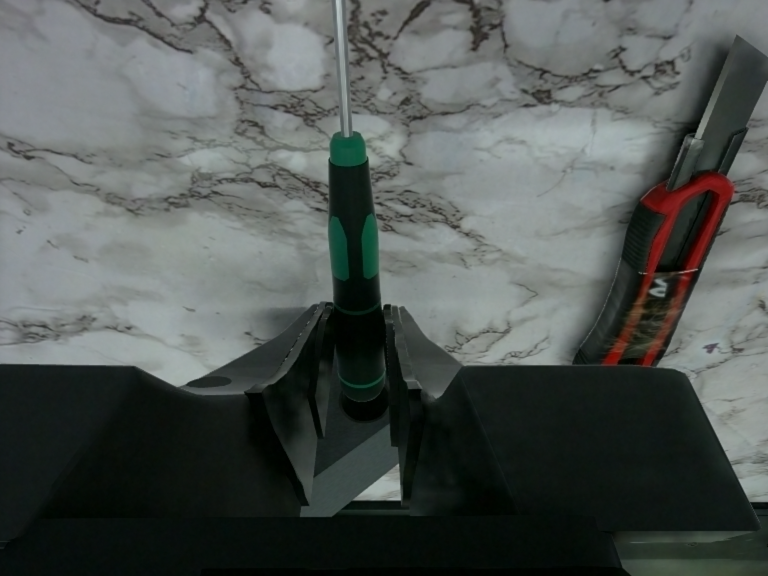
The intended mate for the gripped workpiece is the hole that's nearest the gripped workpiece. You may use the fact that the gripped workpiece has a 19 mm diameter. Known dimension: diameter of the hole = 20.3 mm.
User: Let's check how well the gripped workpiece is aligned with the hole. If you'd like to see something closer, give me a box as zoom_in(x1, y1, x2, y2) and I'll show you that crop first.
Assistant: zoom_in(230, 230, 470, 470)
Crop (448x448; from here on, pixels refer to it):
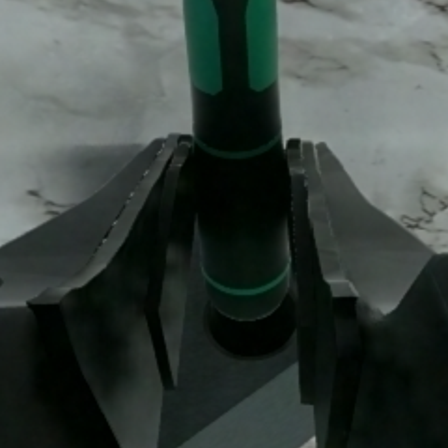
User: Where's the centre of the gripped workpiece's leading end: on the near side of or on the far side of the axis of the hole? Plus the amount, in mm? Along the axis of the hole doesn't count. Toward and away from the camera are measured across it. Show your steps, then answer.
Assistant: Leading end at [247, 291], hole at [252, 316]
Gap along the axis ≈ 6.5 mm
Pushed straight in, it lands at [249, 309]
Its miss has a component of 7.5 px to the far side
Scale that way ≈ 3.75 px/mm
Offset = 7.5 / 3.75 = 2.0 mm
=> 2.0 mm to the far side
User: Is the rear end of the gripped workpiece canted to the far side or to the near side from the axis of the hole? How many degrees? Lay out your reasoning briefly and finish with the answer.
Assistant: Leading end at [247, 291]
50 mm back along its center line: [236, 119]
If it were straight, that would be at [235, 121]
The difference has a component of 2.3 px to the far side
At about 3.65 px/mm, that's 2.3 / 3.65 = 0.6 mm
Its rear end leans asin(0.6 / 50) = 1° that way, so its leading end points to the near side
=> 1° to the far side
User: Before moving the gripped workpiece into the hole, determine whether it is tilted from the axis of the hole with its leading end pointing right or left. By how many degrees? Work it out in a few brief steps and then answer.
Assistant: Leading end at [247, 291]
50 mm back along its center line: [236, 119]
If it were straight, that would be at [235, 121]
The difference has a component of 1.8 px right
At about 5.58 px/mm, that's 1.8 / 5.58 = 0.3 mm
Its rear end leans asin(0.3 / 50) = 0° that way
=> 0°
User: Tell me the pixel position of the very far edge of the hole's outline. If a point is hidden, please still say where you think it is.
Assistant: [250, 279]
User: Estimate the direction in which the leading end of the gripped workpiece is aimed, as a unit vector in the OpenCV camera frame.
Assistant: [0.01, 0.77, 0.64]
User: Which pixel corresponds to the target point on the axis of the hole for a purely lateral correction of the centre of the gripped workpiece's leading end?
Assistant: [251, 298]
